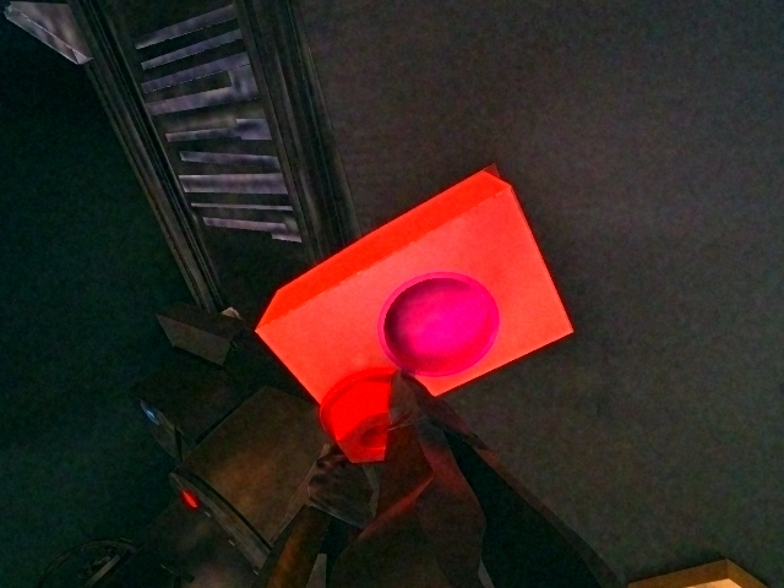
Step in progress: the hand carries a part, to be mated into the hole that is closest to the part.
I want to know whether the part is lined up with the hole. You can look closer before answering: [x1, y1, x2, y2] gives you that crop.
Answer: [220, 140, 570, 490]
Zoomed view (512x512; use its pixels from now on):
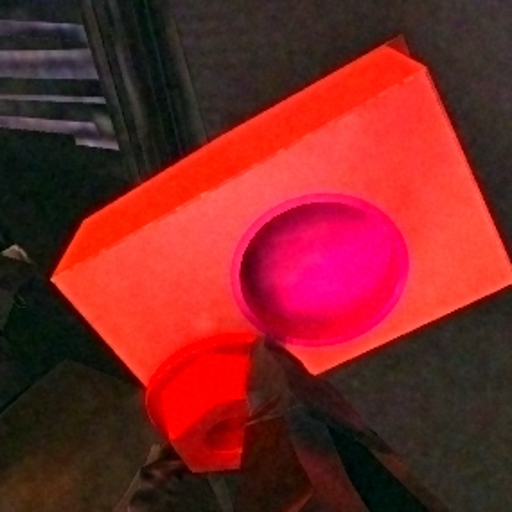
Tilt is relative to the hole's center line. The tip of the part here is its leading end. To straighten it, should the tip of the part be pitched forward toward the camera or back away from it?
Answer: The tip should be pitched back away from the camera.
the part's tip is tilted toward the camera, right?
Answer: yes
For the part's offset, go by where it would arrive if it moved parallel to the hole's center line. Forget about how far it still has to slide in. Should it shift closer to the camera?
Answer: Yes
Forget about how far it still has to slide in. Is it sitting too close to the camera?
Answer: No
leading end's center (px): (220, 385)
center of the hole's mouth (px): (319, 275)
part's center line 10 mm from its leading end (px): (230, 422)
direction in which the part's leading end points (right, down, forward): [-0.24, -0.56, 0.79]
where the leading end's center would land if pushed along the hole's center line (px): (221, 347)
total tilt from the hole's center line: 16°
